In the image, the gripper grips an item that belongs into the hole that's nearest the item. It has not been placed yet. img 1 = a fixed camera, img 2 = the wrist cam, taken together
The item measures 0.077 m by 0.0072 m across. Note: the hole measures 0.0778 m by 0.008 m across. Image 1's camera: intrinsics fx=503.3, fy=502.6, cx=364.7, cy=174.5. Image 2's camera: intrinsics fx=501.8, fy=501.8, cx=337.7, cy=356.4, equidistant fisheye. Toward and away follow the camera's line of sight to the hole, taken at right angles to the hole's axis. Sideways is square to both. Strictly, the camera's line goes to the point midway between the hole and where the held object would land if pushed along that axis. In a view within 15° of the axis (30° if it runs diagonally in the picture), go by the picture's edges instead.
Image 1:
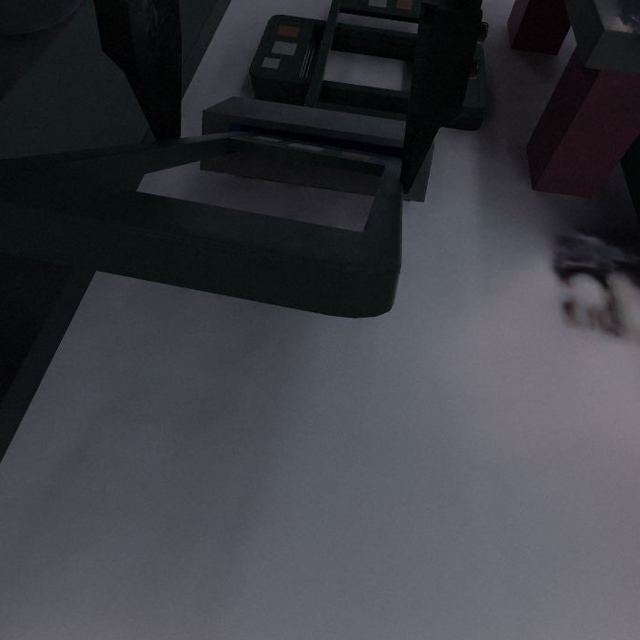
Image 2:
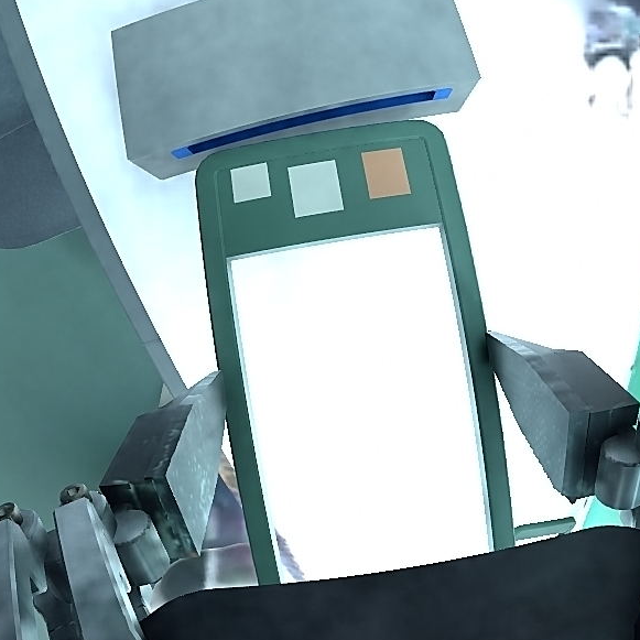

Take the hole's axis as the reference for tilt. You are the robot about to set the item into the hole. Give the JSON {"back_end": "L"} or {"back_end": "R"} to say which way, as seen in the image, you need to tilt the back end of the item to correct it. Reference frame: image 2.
{"back_end": "R"}
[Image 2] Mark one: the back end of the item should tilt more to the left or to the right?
right
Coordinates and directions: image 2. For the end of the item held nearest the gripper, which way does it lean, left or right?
left
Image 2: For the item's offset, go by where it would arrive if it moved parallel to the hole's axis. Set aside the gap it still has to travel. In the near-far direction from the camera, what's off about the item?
It's too far from the camera.
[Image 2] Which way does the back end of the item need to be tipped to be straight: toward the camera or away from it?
The back end needs to be tipped away from the camera.
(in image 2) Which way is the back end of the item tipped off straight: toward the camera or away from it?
The back end is tipped toward the camera.
